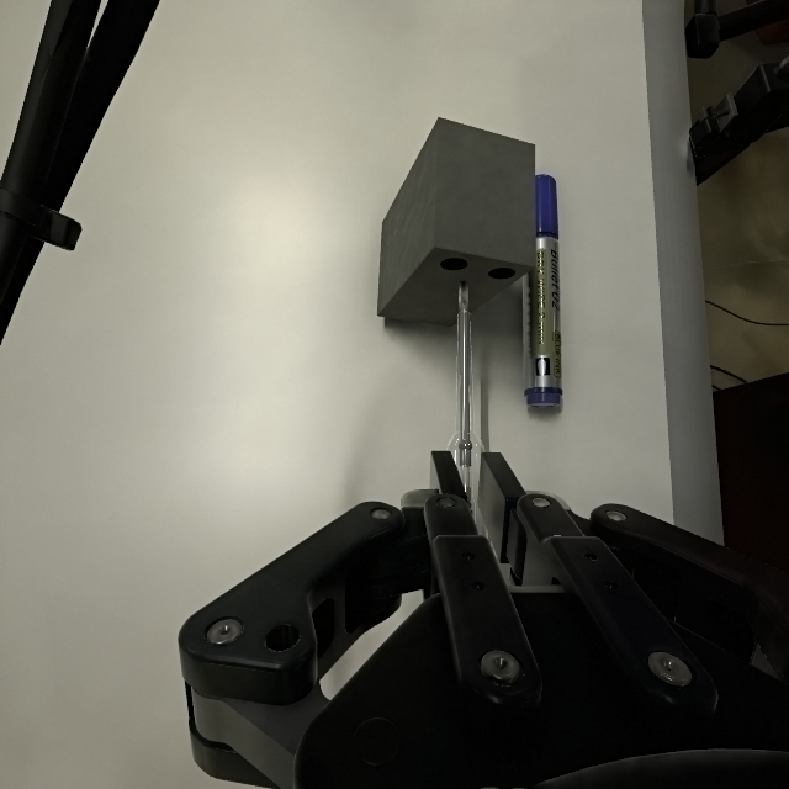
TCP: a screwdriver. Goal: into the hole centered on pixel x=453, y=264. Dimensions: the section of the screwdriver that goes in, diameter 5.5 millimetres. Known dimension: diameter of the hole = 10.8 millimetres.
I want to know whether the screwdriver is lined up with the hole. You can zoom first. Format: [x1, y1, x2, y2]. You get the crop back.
[400, 230, 530, 360]
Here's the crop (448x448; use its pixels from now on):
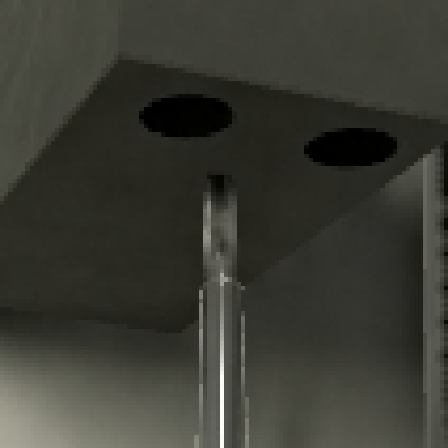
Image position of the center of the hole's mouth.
[186, 117]
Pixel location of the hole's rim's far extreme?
[186, 138]
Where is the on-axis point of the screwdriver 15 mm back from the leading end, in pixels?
[221, 296]
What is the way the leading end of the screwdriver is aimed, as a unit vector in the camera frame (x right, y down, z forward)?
[0.03, -0.97, 0.24]
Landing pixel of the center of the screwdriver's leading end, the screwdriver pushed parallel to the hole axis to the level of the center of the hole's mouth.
[220, 142]
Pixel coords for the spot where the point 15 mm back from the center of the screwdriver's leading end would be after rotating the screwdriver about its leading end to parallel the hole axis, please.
[217, 299]
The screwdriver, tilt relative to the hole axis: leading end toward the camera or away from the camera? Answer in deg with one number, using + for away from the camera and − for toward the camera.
3.5
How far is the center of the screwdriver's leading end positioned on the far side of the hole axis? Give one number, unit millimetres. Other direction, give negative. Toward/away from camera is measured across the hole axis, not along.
6.6
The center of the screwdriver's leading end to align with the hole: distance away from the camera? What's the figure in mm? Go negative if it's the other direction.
-6.6
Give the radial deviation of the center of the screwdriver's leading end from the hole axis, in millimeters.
7.7
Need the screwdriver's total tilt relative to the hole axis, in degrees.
3.8
